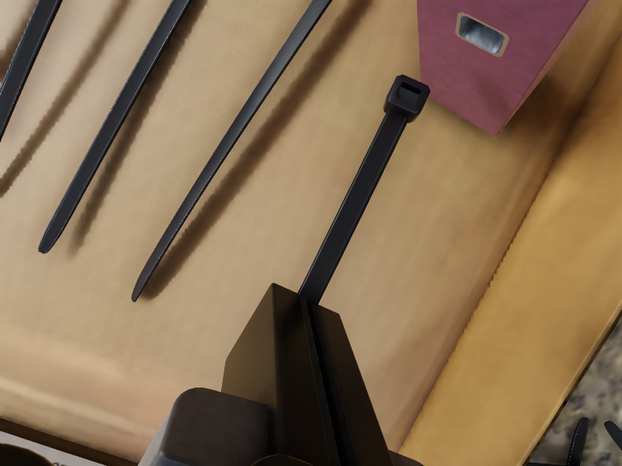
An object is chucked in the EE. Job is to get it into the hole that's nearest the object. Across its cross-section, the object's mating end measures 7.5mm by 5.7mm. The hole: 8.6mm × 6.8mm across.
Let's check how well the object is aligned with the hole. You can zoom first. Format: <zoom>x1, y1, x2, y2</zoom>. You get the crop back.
<zoom>280, 0, 590, 310</zoom>
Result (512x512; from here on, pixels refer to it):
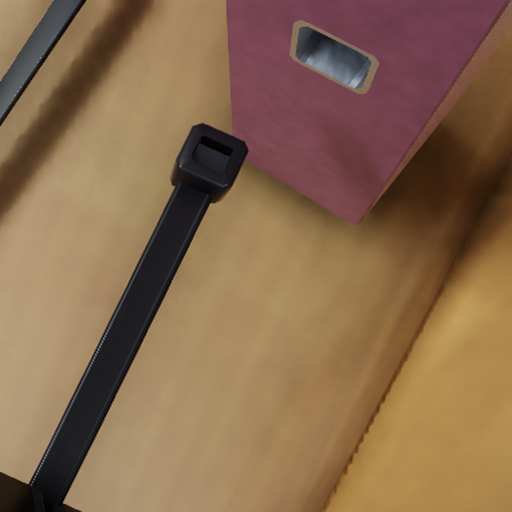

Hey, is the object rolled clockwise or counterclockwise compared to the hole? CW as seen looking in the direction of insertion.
Clockwise

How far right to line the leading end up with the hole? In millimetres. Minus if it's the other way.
4.8

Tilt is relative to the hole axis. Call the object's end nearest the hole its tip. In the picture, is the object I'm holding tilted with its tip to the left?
Yes

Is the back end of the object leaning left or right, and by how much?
Right, 8°

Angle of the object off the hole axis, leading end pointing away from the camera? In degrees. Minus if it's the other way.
6

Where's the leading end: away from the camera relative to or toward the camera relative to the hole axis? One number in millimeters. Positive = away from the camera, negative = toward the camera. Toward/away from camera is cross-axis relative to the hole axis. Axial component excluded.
3.6

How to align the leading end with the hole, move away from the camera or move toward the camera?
Toward
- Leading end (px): (221, 138)
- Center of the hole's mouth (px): (331, 58)
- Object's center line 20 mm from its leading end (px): (140, 285)
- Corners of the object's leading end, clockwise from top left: (197, 114), (254, 143), (242, 159), (190, 133)
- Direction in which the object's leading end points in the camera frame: [0.47, -0.88, -0.07]

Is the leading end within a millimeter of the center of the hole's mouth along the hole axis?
No
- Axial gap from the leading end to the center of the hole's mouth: 12.0 mm
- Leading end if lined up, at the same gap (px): (261, 153)
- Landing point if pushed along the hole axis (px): (285, 47)
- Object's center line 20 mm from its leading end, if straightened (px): (121, 276)
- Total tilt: 10°
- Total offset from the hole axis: 6.1 mm
